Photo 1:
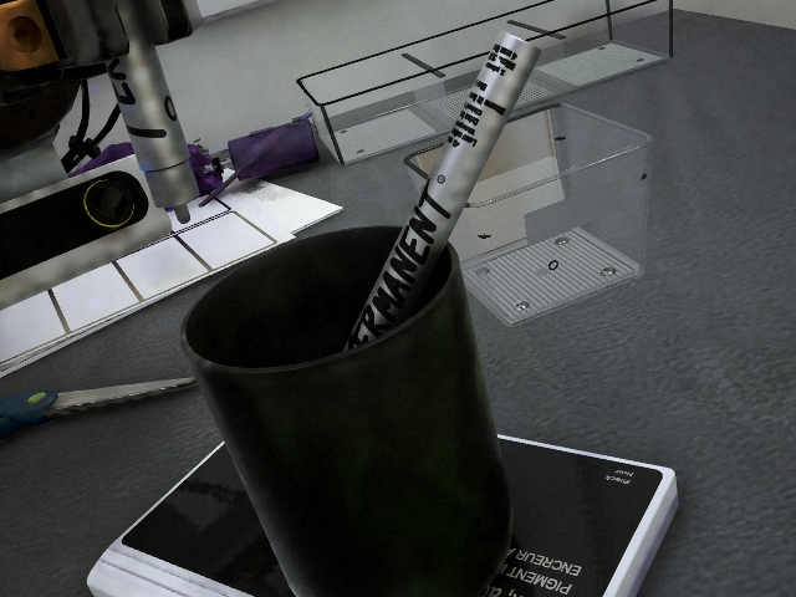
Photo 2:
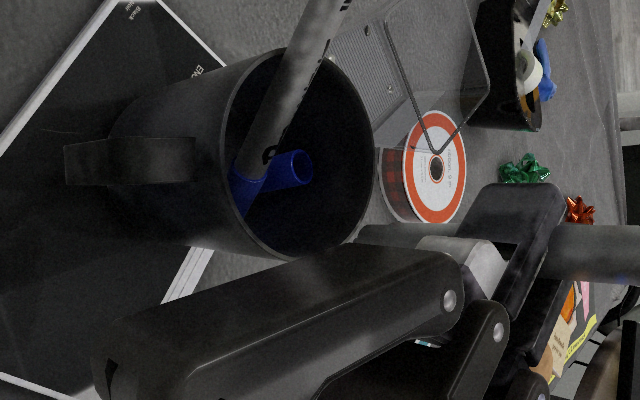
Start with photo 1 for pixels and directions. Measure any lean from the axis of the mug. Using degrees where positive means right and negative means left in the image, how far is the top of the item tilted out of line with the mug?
3°
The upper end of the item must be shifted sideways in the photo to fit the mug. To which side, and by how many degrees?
Left, 3°
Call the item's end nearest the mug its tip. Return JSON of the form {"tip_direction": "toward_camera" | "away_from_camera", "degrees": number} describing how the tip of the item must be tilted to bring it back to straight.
{"tip_direction": "away_from_camera", "degrees": 3}
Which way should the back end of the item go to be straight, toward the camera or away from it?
Toward the camera, by 3°.
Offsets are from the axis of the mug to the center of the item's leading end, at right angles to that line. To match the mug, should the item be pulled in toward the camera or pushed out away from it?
Pulled in
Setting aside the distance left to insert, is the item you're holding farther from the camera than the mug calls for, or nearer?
Farther
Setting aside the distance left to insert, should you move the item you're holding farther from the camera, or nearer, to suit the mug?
Nearer
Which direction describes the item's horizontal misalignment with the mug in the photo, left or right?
Left
